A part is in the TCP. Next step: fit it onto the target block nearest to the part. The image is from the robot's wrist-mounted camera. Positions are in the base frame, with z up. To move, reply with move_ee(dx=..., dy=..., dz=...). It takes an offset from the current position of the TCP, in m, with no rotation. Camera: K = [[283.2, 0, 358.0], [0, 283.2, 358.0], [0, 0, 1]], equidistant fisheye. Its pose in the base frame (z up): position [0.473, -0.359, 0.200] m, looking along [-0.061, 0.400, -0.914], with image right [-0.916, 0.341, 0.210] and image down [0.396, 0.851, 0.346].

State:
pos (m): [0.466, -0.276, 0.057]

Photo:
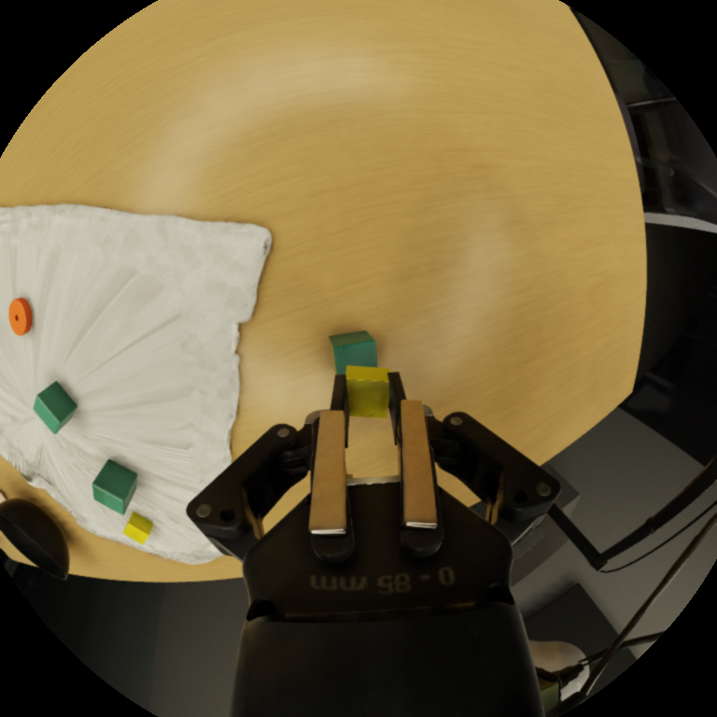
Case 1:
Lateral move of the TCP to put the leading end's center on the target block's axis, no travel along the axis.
move_ee(dx=-0.001, dy=-0.004, dz=0.000)
